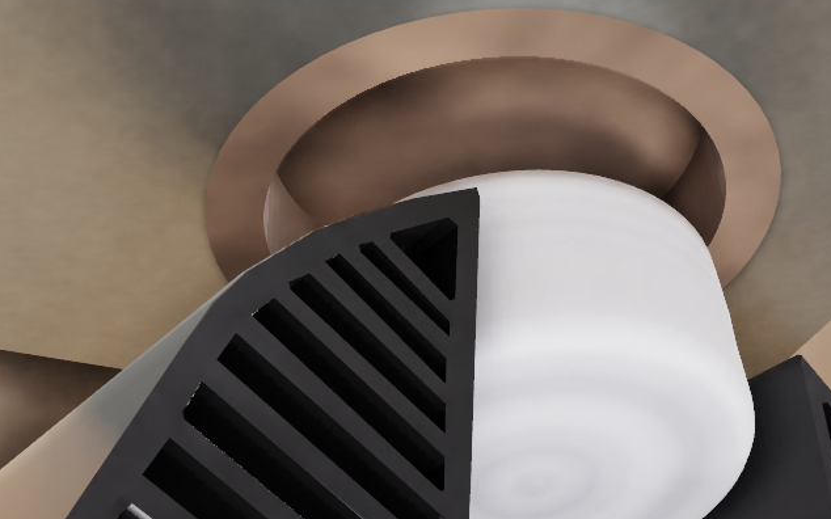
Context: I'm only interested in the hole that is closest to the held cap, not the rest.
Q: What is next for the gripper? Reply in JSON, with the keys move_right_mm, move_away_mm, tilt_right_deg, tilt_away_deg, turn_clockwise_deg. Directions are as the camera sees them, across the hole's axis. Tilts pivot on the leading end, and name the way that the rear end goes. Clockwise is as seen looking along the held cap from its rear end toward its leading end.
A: {"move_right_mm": 0.2, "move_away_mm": -7.9, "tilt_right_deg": -3, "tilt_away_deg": 5, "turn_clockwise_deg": 0}

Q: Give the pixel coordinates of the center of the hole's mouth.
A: [498, 224]

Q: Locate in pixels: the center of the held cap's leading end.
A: [506, 324]

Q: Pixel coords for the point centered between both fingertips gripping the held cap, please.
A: [518, 359]

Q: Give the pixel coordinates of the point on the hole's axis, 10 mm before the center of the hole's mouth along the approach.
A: [511, 344]

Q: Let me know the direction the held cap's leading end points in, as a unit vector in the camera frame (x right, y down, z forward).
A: [-0.16, -0.70, 0.70]

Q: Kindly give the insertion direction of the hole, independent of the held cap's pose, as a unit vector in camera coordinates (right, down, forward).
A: [-0.11, -0.76, 0.64]

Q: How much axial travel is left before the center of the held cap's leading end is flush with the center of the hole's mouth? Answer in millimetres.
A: 3.1 mm

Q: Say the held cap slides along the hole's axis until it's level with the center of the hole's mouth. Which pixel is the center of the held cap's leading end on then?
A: [502, 290]

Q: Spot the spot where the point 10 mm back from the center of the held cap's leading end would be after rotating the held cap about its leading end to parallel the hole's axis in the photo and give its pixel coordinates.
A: [519, 447]

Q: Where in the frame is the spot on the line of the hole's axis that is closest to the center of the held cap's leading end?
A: [502, 259]
